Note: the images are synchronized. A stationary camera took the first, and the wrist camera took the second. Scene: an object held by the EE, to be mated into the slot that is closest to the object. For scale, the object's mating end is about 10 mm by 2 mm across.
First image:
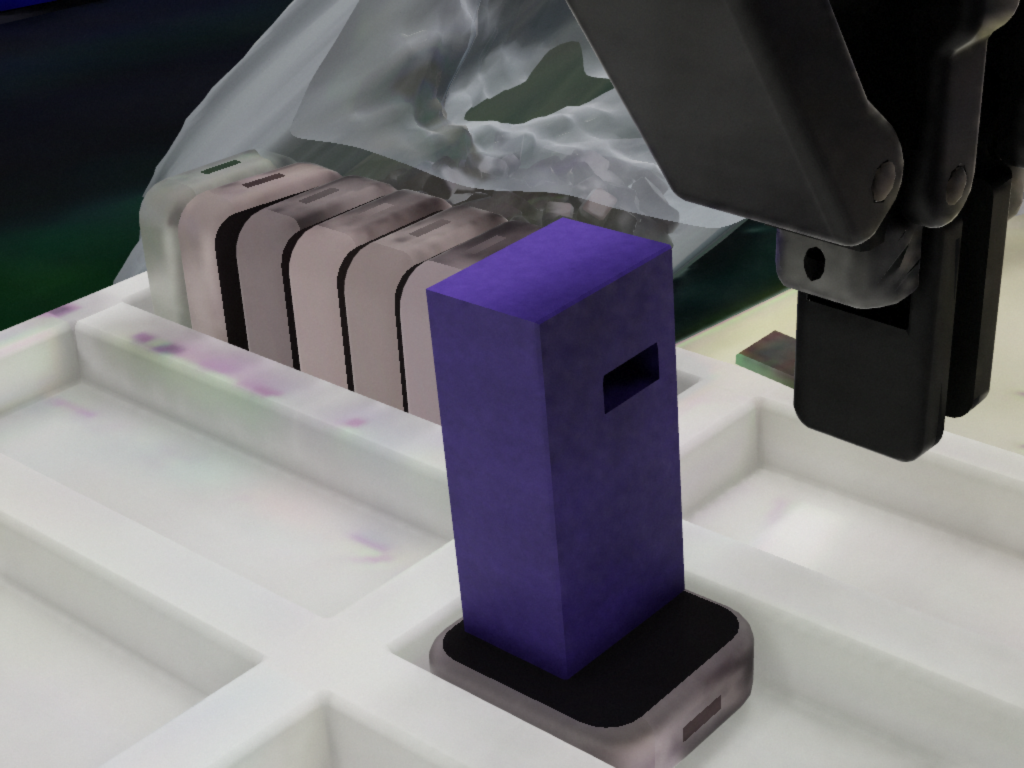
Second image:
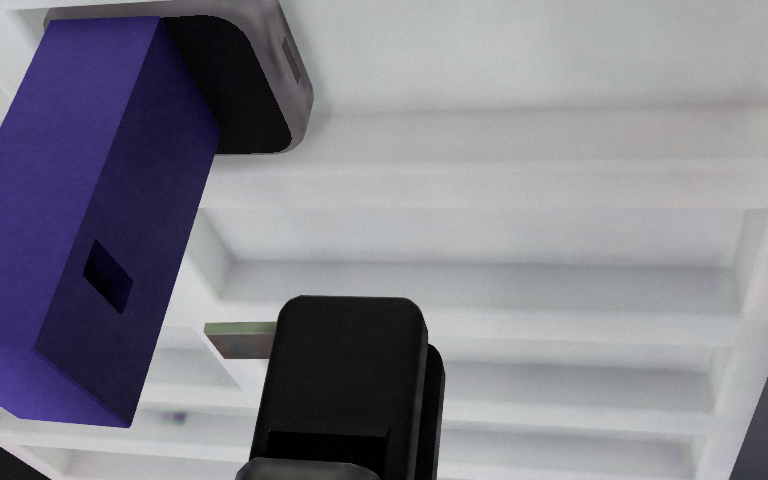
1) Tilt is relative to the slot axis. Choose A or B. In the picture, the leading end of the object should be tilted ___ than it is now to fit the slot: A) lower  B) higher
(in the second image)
B

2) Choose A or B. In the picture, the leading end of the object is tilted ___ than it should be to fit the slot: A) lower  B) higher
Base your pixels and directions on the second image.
A

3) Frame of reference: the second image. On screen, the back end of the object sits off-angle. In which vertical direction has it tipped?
Up

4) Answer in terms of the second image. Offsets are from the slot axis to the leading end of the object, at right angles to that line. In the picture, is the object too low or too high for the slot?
It's too low in the picture.

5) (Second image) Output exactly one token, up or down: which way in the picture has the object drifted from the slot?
down

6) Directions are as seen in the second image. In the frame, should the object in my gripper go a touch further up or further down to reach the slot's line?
up

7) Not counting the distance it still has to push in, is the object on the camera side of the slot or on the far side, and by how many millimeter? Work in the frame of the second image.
On the camera side, 7 mm.

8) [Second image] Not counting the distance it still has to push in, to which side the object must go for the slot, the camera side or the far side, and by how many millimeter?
To the far side, 7 mm.

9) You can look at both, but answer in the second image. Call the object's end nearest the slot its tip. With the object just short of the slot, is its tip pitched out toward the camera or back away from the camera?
Out toward the camera

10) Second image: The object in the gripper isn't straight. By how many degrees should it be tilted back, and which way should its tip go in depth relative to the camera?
4°, tip away from the camera
